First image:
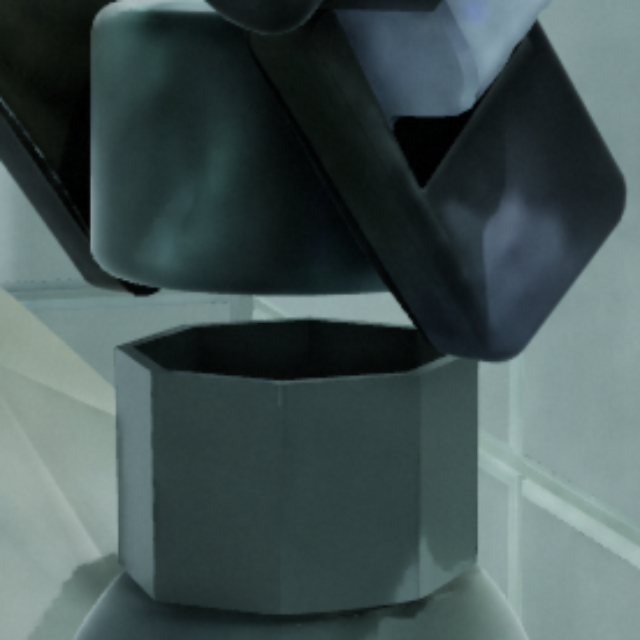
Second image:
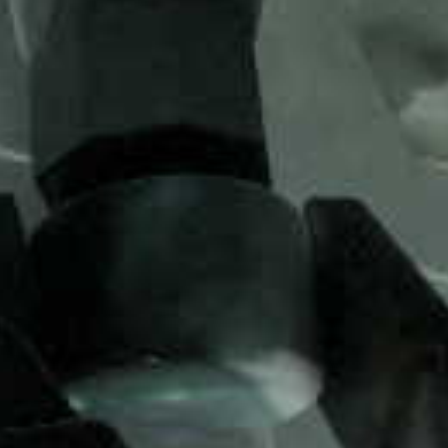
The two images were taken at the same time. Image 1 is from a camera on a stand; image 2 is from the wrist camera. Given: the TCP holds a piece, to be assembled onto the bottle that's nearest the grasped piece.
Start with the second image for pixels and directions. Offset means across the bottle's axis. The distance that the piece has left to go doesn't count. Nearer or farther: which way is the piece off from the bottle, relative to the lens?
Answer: Farther

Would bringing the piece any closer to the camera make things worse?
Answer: No
